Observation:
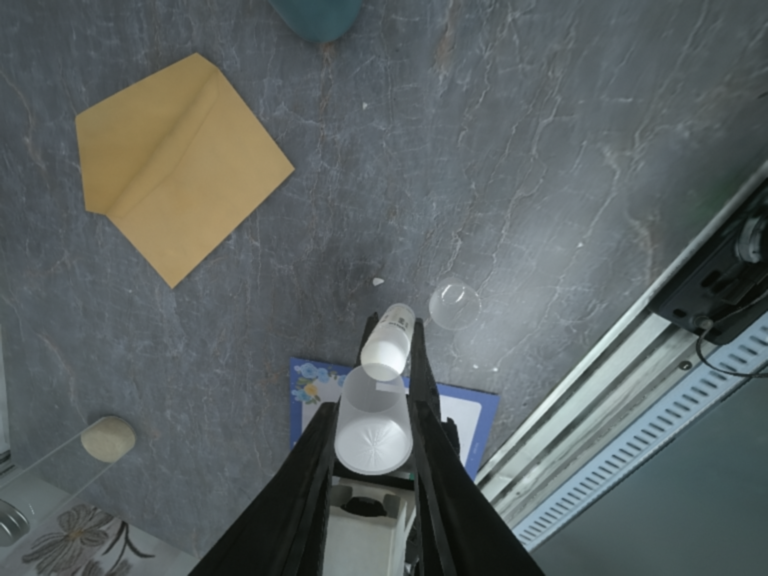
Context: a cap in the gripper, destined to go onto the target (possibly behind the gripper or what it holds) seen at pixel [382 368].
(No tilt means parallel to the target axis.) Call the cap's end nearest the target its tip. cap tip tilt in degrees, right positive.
-11

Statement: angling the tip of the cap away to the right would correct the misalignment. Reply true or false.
true

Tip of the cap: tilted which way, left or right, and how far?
11° to the left

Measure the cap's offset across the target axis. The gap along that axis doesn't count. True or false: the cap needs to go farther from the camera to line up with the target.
True

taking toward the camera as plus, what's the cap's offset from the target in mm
+5 mm

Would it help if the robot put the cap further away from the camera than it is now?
Yes
